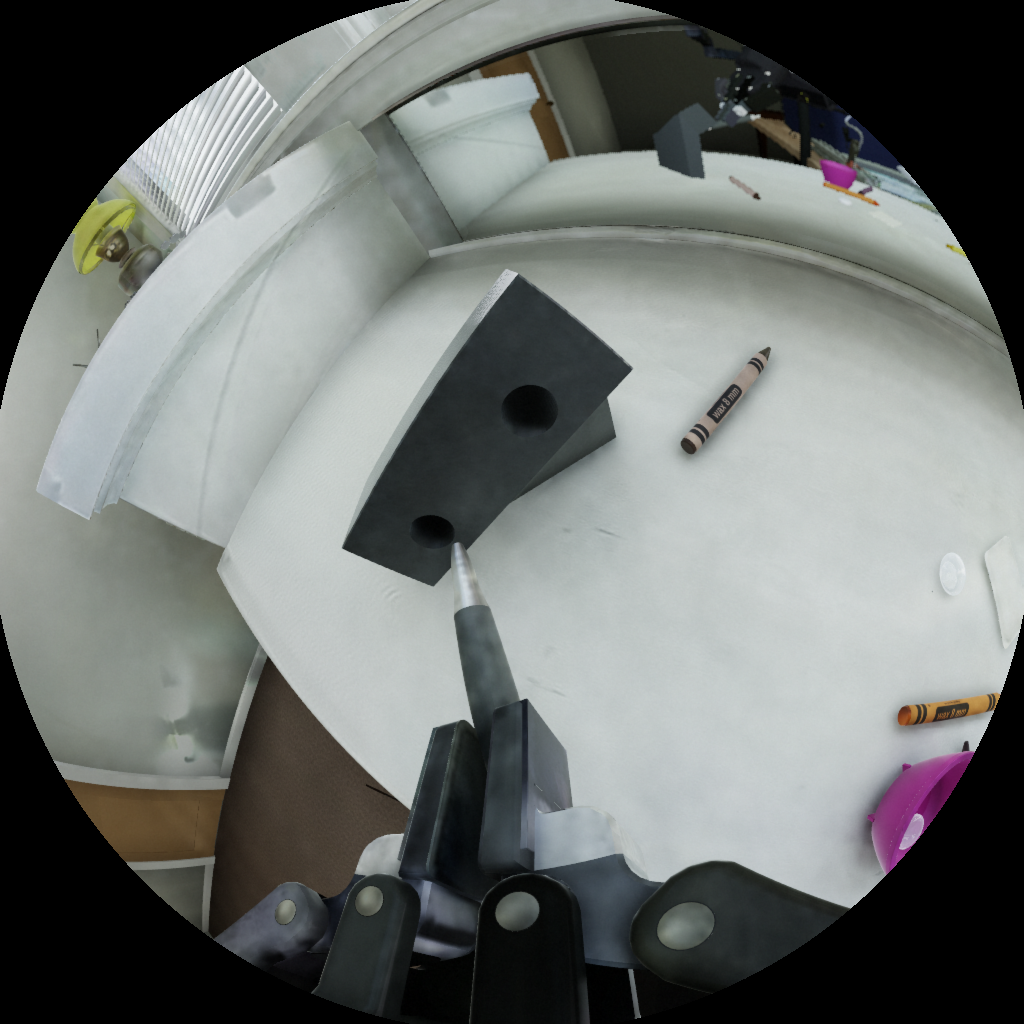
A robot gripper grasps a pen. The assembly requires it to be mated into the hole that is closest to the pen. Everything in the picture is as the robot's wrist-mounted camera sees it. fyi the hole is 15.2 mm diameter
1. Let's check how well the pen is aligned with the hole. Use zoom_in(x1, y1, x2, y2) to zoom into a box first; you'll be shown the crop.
zoom_in(370, 450, 580, 660)
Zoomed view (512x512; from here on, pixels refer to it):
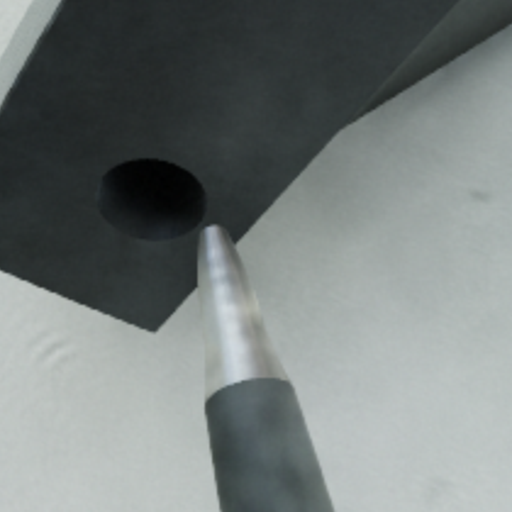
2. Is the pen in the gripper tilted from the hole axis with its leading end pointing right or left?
left
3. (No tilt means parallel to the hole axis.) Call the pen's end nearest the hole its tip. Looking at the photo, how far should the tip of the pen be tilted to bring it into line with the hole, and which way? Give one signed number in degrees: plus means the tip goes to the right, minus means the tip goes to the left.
11°
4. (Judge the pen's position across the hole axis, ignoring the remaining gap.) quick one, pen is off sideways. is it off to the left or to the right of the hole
to the right
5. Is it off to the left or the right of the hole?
right
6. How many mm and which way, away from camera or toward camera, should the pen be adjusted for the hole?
4.9 mm away from the camera.
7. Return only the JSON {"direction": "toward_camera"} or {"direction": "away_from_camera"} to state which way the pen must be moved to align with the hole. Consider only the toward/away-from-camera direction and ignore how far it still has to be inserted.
{"direction": "away_from_camera"}
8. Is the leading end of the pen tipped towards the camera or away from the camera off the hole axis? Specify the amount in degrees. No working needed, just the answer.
5 deg towards
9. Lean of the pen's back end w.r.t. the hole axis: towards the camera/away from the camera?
away
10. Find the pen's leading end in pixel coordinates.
[212, 232]
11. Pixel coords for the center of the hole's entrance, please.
[151, 201]
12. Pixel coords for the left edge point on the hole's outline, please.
[95, 196]
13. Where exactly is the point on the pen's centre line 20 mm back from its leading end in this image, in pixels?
[243, 372]
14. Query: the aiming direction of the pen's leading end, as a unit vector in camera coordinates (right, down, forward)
[-0.26, -0.72, 0.65]
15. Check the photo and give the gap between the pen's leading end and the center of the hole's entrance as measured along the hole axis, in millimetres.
9.8
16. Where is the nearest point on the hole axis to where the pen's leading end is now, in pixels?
[145, 254]
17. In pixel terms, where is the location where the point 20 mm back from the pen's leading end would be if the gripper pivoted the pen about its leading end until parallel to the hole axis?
[209, 363]
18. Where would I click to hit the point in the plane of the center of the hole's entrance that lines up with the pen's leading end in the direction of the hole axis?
[215, 179]
